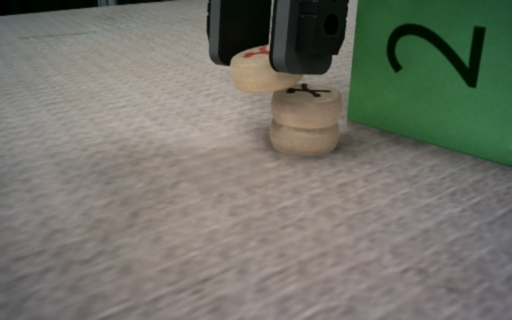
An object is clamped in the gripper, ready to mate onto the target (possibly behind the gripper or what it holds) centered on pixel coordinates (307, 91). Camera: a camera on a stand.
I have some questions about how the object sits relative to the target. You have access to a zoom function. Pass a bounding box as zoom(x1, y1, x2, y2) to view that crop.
zoom(170, 0, 410, 240)
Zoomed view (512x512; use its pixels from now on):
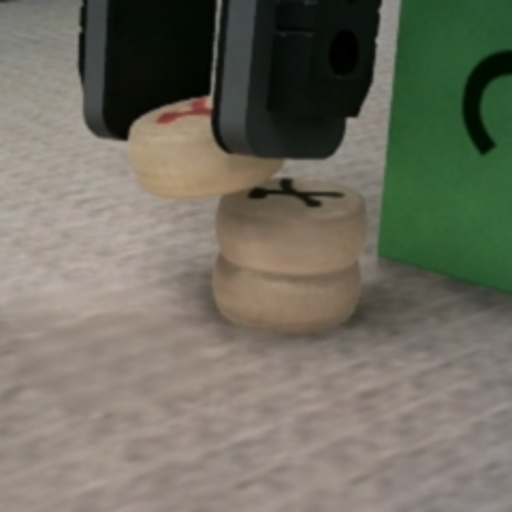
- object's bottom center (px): (212, 175)
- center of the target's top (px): (292, 194)
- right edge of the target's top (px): (365, 194)
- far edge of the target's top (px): (290, 175)
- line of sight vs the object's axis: 73°
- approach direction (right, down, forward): [0.01, 0.91, 0.41]
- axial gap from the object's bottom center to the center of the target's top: 3.7 mm
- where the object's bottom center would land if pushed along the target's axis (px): (212, 198)
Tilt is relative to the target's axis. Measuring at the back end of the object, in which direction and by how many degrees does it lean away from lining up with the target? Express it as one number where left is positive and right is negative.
+9°
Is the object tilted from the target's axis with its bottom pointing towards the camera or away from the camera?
away
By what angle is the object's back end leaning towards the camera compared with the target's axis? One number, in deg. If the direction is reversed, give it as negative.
+2
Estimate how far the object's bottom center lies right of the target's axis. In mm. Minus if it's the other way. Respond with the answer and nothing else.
-12.7
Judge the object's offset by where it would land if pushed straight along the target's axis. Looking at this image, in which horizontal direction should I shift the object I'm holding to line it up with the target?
To the right.
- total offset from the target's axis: 13.0 mm
